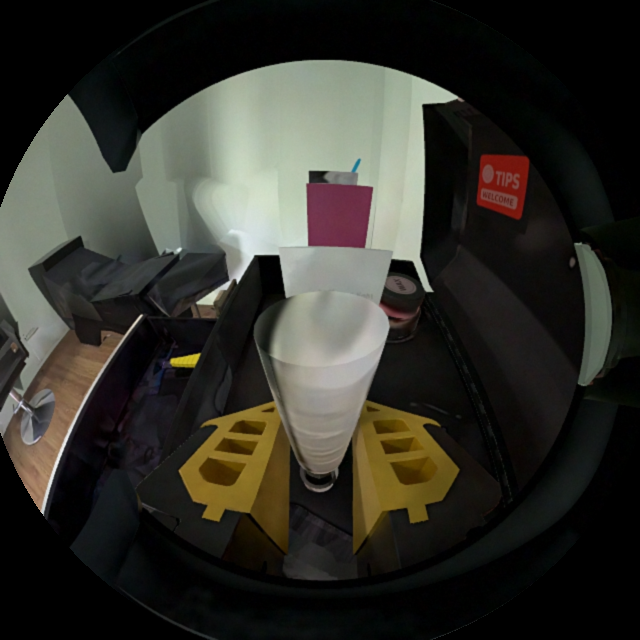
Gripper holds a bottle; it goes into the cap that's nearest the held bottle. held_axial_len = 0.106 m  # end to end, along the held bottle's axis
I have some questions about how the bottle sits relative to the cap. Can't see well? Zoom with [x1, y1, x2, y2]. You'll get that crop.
[260, 400, 360, 500]
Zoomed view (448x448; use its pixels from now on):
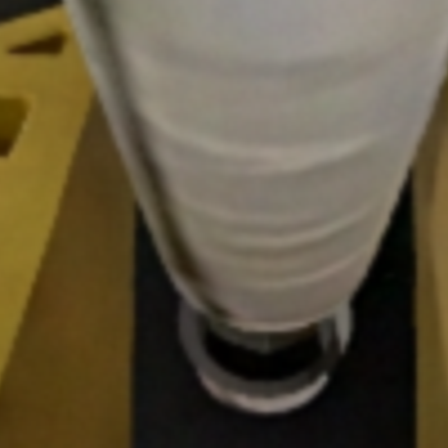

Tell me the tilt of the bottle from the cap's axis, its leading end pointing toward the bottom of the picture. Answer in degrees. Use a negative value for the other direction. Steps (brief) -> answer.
Leading end at (264, 293)
50 mm back along its center line: (268, 134)
If it were straight, that would be at (272, 157)
The difference has a component of 23.4 px toward the top of the picture
At about 9.8 px/mm, that's 23.4 / 9.8 = 2.4 mm
Its back end leans asin(2.4 / 50) = 3° that way, so its leading end points toward the bottom of the picture
=> 3

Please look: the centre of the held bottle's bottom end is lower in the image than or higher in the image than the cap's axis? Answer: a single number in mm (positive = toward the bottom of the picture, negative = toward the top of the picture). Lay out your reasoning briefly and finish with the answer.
Leading end at (264, 293), cap at (264, 319)
Gap along the axis ≈ 8.3 mm
Pushed straight in, it lands at (263, 307)
Its miss has a component of 12.1 px toward the top of the picture
Scale that way ≈ 6.63 px/mm
Offset = 12.1 / 6.63 = 1.8 mm
=> -1.8

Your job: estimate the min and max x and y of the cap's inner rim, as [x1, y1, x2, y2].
[196, 258, 333, 381]

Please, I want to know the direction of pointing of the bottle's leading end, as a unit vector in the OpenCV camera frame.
[-0.01, 0.80, 0.60]
